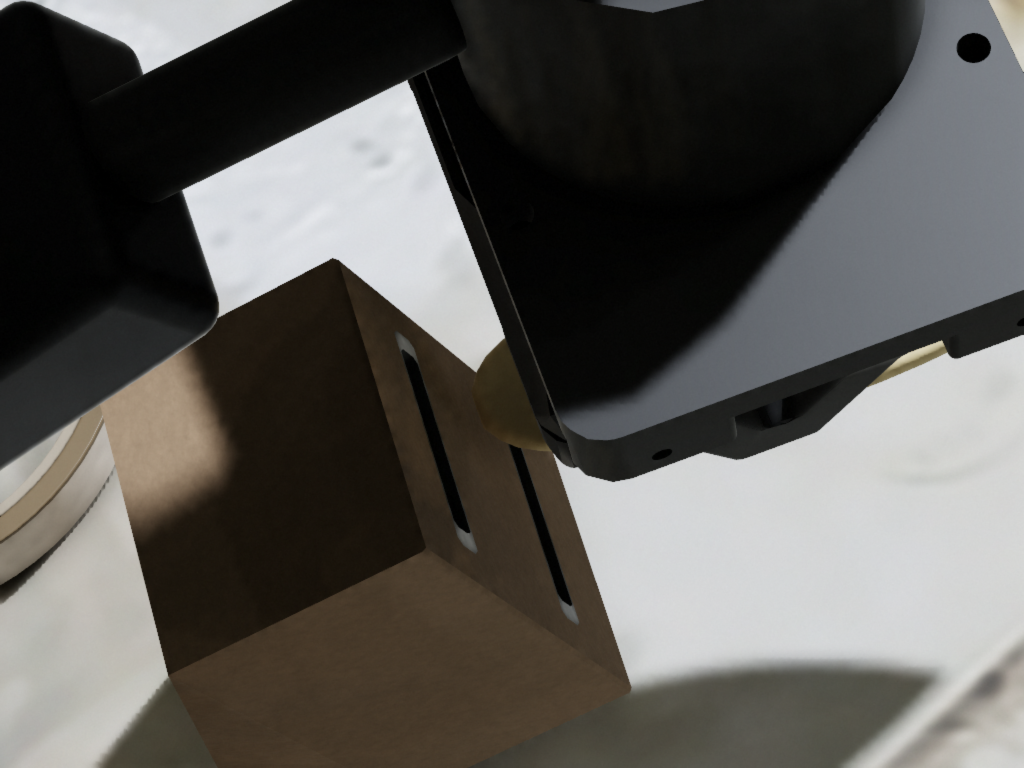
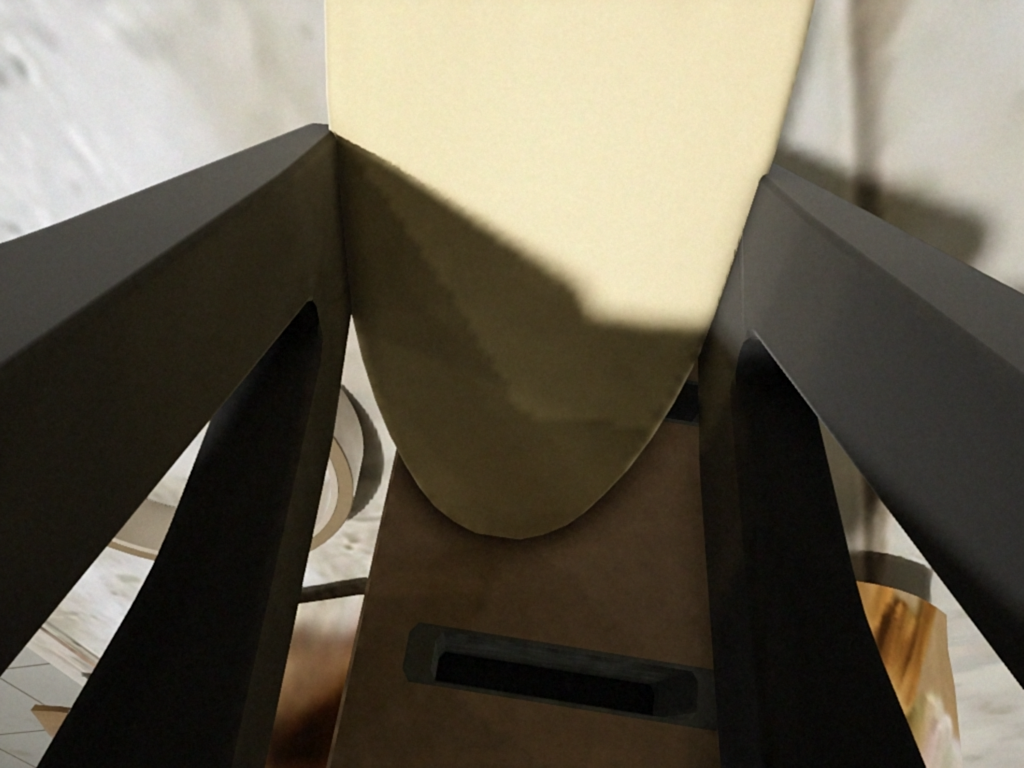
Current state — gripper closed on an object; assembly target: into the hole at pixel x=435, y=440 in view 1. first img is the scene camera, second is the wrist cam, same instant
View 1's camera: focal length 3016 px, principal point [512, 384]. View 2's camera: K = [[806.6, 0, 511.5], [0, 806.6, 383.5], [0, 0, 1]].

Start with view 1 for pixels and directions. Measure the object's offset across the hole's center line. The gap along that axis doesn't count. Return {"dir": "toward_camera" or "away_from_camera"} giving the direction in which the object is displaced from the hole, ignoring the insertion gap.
{"dir": "away_from_camera"}
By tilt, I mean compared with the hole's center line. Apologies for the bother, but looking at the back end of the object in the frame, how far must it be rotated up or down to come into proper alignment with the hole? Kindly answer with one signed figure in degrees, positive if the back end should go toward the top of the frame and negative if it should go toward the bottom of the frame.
+9°
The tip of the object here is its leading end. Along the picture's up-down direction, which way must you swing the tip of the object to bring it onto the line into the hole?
Downward
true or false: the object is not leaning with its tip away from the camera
true
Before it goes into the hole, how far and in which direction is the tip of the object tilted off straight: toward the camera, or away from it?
19° toward the camera
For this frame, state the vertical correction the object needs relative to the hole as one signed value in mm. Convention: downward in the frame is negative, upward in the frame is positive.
-1 mm
